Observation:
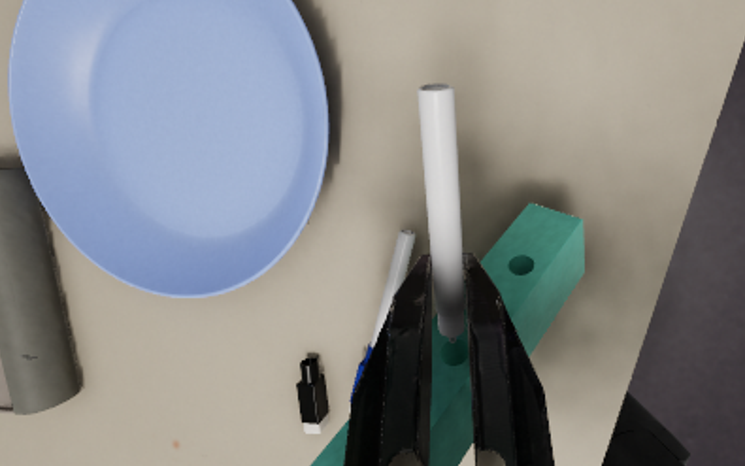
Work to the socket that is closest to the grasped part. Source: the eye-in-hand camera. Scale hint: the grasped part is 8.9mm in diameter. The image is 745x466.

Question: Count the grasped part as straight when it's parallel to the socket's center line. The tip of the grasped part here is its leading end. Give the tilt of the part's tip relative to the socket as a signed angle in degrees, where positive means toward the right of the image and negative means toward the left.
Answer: -12°
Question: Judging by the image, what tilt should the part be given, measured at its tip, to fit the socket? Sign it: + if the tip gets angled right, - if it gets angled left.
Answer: 12°
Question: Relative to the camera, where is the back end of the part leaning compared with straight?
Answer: Away from the camera
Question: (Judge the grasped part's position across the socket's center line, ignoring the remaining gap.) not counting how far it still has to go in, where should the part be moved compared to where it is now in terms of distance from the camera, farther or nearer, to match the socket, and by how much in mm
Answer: farther, 2 mm
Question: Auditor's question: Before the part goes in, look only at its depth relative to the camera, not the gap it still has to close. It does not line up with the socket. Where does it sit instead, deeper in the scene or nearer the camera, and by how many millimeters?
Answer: Nearer the camera, 2 mm
